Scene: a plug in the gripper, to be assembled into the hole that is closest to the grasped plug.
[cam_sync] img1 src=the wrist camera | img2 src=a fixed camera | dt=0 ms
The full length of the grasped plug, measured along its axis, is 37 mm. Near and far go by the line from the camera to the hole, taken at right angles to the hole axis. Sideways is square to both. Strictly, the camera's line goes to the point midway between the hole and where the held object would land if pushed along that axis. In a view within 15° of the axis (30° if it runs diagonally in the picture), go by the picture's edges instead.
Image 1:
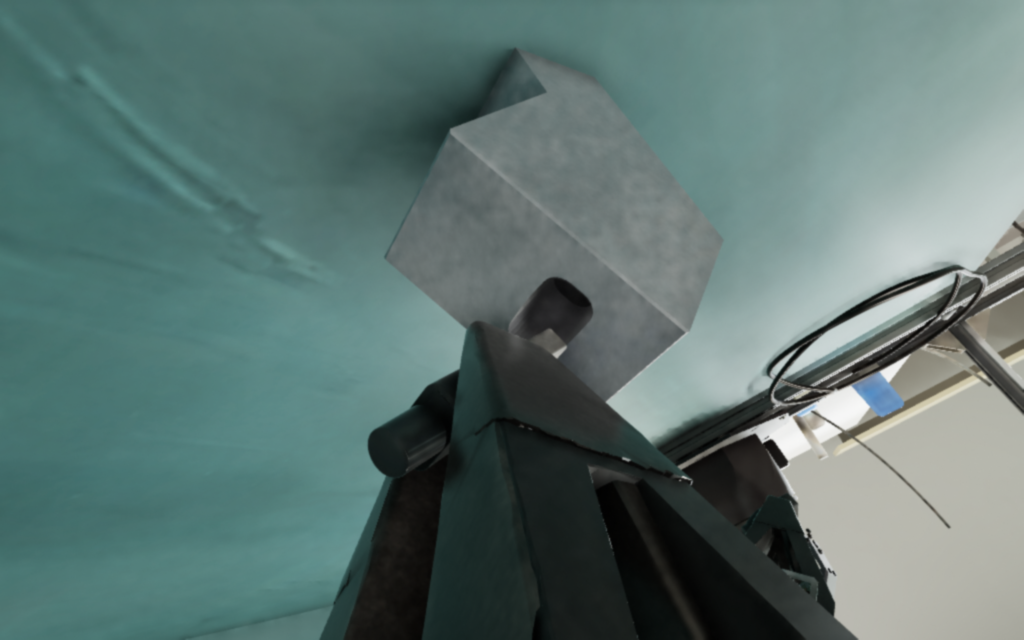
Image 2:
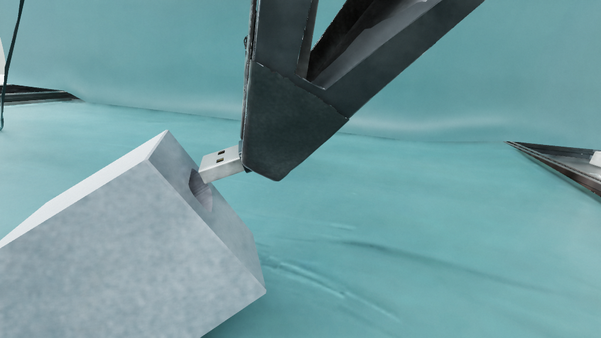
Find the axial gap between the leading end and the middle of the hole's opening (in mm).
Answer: 2.9

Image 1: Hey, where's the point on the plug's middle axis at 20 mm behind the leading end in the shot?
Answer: (470,401)

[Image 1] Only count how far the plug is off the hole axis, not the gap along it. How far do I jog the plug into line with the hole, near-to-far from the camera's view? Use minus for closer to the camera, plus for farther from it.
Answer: -5.5 mm

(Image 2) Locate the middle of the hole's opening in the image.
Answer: (201,189)

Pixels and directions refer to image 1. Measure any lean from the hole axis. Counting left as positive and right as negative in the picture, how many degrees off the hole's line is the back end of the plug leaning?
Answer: 12°

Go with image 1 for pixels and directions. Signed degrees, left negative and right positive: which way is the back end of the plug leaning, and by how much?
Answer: -12°

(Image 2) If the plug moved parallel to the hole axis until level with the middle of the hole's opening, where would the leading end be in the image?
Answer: (195,174)

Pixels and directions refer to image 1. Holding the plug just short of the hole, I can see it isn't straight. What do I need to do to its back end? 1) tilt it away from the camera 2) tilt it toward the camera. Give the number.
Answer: 1

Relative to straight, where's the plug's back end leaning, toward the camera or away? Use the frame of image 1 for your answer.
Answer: It's leaning toward the camera.

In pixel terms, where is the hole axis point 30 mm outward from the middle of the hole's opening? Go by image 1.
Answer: (459,430)

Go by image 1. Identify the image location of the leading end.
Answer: (538,359)

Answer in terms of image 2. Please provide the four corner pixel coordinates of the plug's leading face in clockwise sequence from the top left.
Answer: (203,155), (209,167), (205,184), (198,171)

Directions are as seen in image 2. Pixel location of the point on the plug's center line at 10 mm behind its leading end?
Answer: (236,158)

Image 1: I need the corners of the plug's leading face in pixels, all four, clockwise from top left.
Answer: (549,326), (568,346), (528,389), (511,371)

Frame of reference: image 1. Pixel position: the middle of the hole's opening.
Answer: (548,321)

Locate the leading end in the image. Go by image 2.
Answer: (204,169)

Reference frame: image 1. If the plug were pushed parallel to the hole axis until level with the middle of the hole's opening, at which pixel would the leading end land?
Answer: (545,350)

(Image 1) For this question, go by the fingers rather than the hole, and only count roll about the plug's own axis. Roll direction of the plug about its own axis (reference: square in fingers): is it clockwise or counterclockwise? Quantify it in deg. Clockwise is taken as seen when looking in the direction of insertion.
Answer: 1° counterclockwise

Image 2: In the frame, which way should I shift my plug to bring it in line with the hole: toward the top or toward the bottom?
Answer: bottom

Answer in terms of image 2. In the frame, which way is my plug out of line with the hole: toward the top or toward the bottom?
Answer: top
